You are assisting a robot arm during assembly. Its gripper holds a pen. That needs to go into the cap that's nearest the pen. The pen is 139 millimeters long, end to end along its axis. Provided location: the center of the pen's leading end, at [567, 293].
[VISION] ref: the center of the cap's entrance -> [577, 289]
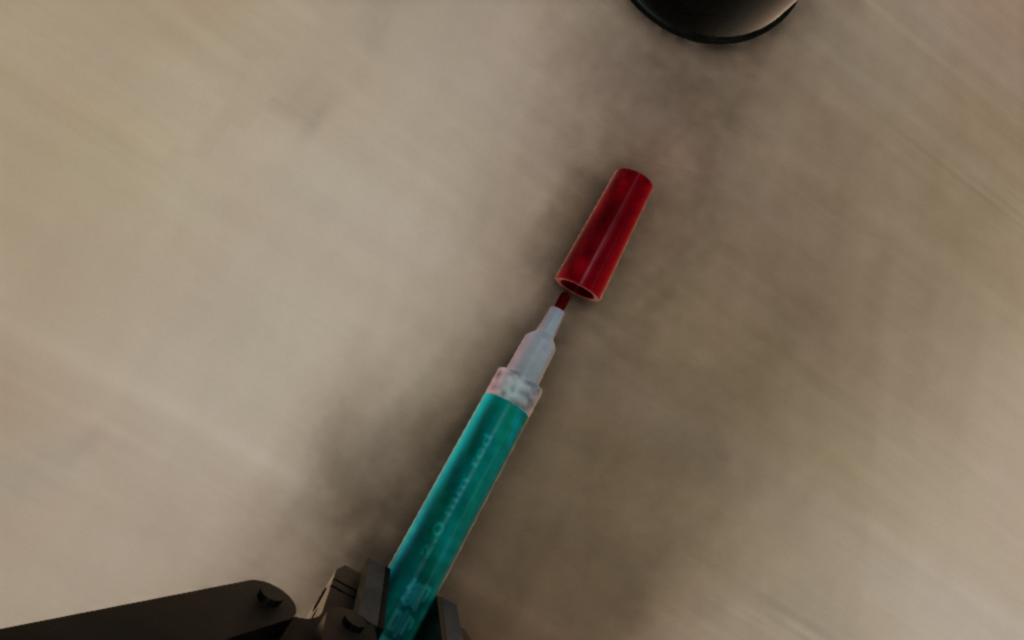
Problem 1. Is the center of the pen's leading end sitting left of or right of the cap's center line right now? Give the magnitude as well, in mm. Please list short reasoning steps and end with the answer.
Leading end at [567, 293], cap at [577, 289]
Gap along the axis ≈ 2.0 mm
Pushed straight in, it lands at [569, 288]
Its miss has a component of 7.2 px left
Scale that way ≈ 2.99 px/mm
Offset = 7.2 / 2.99 = 2.4 mm
Answer: 2.4 mm left

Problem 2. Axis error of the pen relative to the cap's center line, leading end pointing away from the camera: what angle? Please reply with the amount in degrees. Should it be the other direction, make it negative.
+12

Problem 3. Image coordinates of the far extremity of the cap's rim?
[575, 292]

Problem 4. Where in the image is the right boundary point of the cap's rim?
[593, 298]

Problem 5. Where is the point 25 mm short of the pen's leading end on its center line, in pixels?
[533, 355]

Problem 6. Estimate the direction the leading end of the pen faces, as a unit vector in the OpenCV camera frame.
[0.46, -0.82, 0.33]

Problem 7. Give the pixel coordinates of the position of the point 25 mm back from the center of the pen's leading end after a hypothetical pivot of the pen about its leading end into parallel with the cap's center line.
[532, 358]

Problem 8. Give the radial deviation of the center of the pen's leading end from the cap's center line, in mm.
4.3
